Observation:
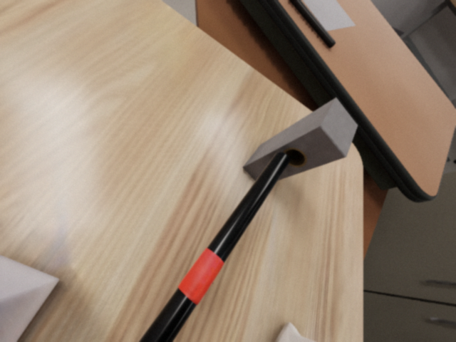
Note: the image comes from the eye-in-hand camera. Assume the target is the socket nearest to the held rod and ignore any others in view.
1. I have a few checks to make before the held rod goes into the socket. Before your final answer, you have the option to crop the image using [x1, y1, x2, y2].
[220, 120, 320, 220]
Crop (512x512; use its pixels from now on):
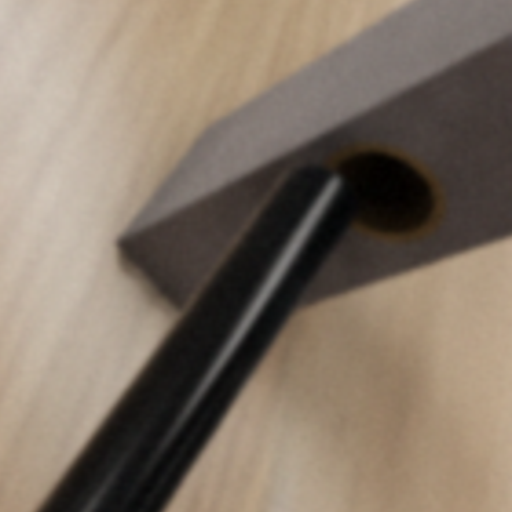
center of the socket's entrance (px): (381, 193)
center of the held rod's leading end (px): (321, 192)
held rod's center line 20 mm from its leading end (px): (253, 289)
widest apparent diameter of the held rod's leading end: 84 px
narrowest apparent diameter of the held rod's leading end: 56 px
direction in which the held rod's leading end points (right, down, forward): [0.57, -0.66, 0.49]
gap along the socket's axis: 5.5 mm
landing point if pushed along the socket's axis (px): (337, 168)
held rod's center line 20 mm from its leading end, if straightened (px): (259, 288)
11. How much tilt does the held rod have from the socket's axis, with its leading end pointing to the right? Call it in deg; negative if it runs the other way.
1.5
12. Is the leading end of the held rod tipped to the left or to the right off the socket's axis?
right
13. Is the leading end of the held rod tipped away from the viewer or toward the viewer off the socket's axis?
toward
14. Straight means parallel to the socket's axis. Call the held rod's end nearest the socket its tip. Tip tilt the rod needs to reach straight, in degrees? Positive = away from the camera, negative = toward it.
+2.8°
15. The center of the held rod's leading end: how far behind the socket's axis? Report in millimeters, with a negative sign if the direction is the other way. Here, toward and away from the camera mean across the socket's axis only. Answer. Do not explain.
-0.3
